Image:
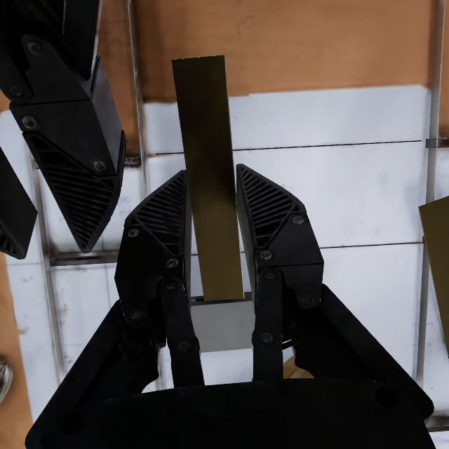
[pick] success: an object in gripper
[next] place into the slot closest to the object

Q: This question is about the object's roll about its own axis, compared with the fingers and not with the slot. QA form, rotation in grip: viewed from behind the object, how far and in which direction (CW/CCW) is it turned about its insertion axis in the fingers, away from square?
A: 5° CW
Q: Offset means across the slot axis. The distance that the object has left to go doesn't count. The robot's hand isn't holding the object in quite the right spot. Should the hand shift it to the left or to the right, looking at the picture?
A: It should shift it to the left.
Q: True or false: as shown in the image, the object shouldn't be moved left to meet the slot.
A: False
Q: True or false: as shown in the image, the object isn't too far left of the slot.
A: True
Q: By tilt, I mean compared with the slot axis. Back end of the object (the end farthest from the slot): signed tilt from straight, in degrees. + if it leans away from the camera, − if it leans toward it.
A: 8°
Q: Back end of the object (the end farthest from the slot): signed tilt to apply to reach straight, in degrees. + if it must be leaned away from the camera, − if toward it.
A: -8°
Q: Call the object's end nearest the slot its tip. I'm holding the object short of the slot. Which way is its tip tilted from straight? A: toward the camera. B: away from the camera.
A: A
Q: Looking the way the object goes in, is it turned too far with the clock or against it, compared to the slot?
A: With it
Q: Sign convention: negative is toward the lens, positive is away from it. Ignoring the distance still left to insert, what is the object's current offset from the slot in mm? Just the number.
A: -6
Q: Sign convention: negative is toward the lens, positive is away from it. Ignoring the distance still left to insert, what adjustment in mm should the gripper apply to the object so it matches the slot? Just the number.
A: 6
